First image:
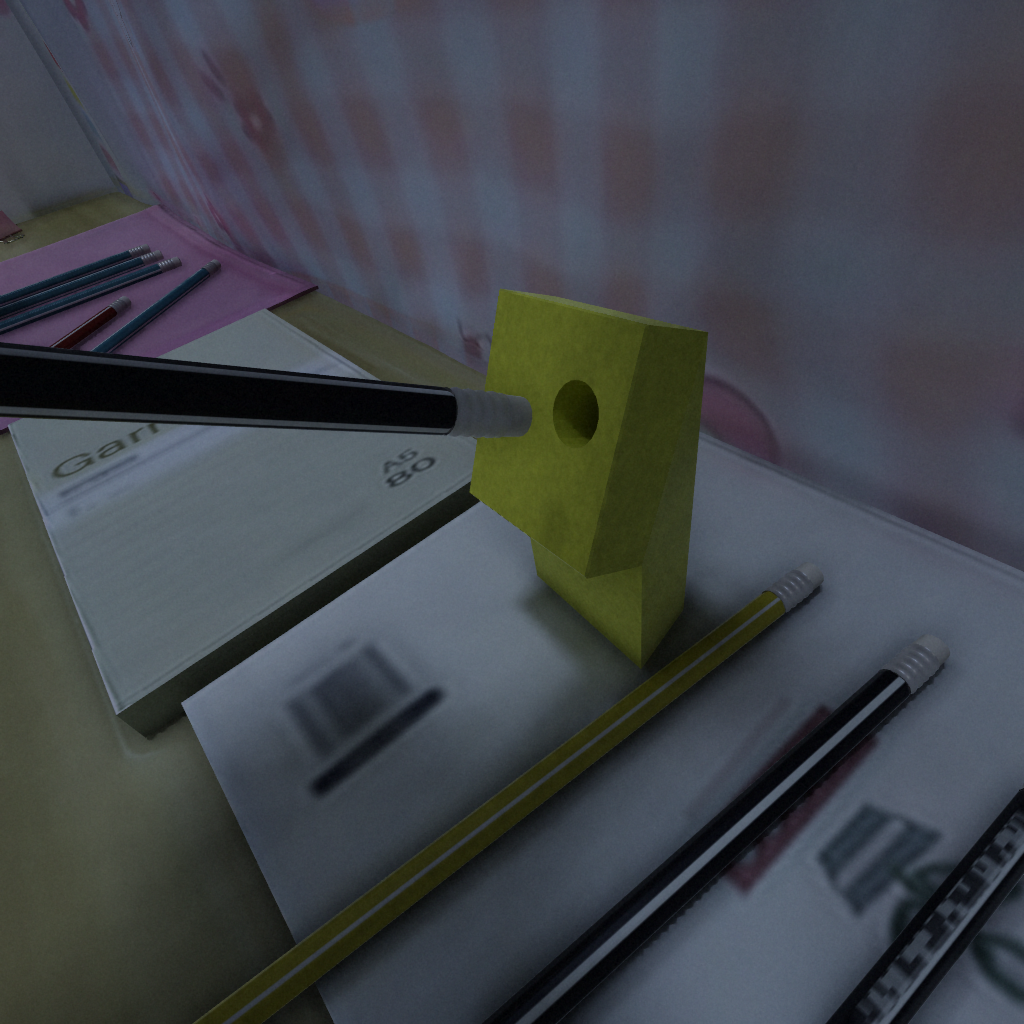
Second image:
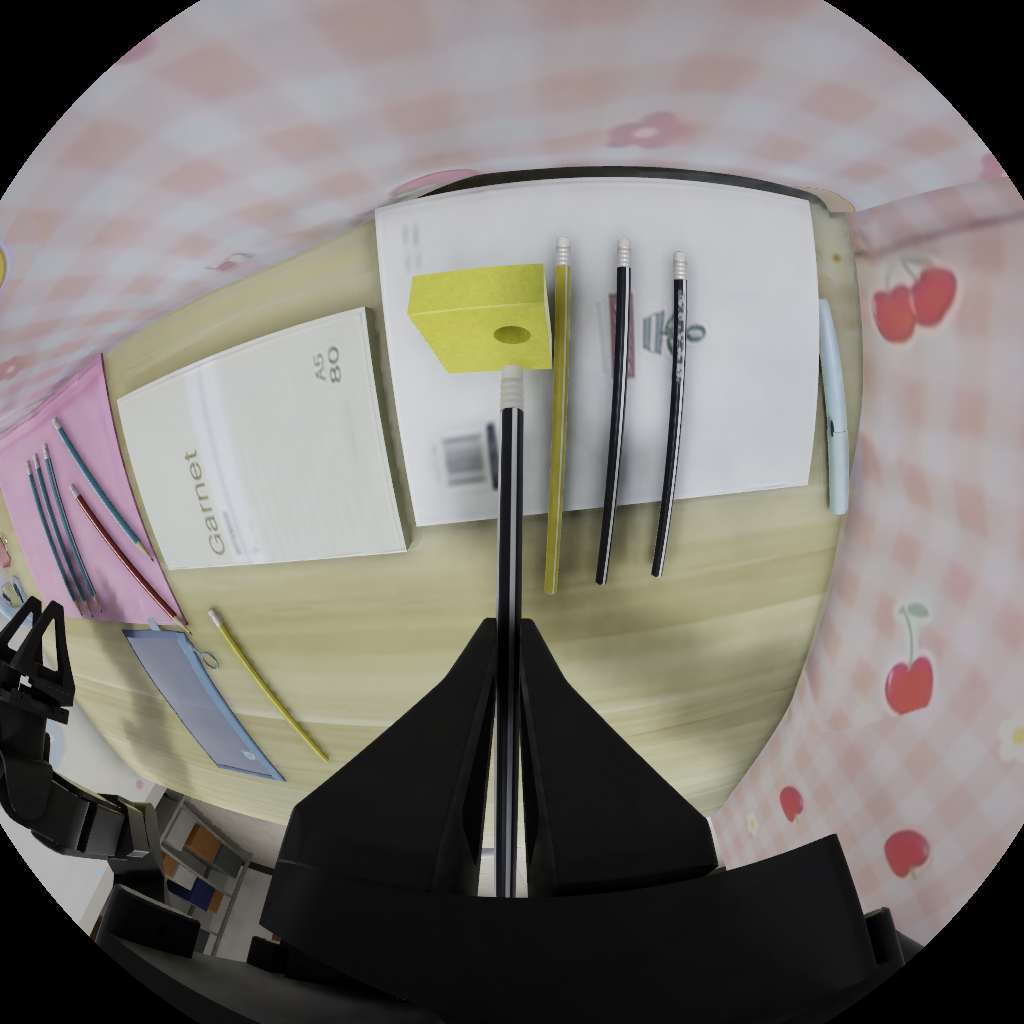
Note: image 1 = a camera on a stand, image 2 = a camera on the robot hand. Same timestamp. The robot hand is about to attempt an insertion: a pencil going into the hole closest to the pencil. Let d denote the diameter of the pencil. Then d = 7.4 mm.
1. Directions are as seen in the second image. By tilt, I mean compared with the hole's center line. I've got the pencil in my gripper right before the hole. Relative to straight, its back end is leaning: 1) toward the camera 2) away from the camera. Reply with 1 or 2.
1
